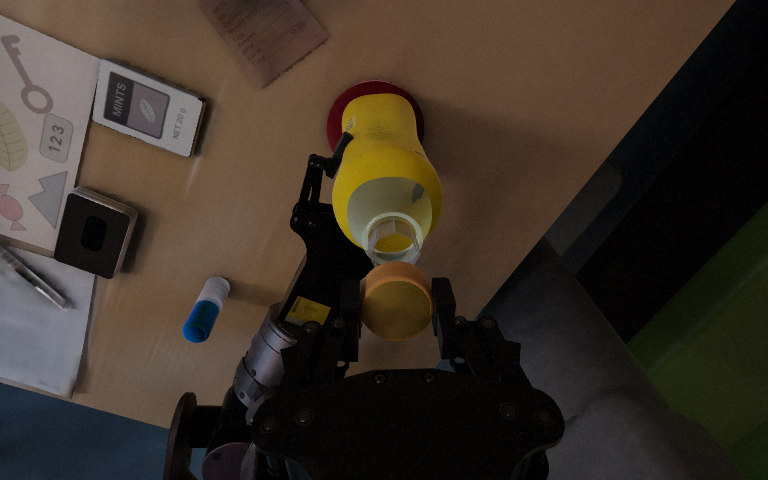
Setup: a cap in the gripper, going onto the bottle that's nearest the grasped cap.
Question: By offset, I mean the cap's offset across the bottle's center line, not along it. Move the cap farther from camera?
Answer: No

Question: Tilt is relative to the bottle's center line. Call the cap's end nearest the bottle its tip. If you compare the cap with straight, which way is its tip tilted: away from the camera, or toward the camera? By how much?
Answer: Away from the camera, 11 degrees

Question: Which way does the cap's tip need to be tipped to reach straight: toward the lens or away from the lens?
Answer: Toward the lens, by 11°.

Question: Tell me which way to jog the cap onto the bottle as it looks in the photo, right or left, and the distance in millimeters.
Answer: Right, 1.8 millimeters

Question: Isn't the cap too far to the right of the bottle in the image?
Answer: No
